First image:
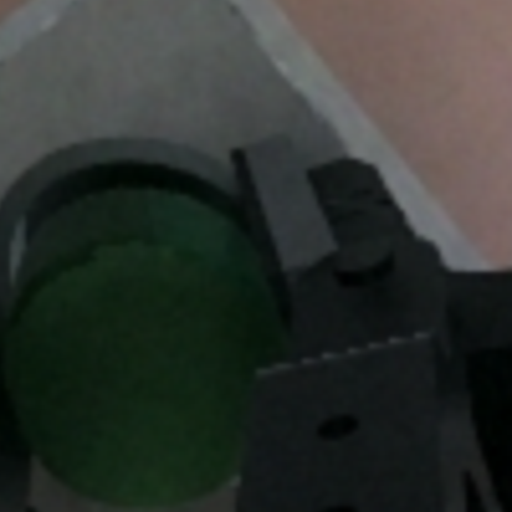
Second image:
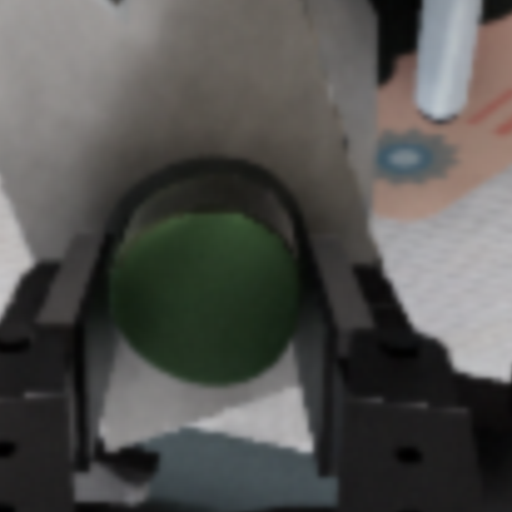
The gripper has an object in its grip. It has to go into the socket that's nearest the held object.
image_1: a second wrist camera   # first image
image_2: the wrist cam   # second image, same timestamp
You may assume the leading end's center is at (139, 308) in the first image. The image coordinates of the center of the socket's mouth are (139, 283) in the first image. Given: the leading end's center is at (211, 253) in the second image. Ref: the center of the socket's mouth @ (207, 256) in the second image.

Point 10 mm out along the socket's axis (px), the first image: (133, 323)
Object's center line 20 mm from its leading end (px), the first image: (144, 389)
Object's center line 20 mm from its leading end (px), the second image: (210, 305)
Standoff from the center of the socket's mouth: 3 mm
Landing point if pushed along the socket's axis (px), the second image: (209, 247)
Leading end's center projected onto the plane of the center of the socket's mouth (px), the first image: (140, 298)
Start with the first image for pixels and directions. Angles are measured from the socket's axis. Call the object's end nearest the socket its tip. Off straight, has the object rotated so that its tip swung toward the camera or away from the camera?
Away from the camera
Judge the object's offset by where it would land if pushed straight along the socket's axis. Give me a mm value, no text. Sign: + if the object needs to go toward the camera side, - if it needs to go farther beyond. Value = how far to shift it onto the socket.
2
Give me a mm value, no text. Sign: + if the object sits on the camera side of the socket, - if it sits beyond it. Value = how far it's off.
-2
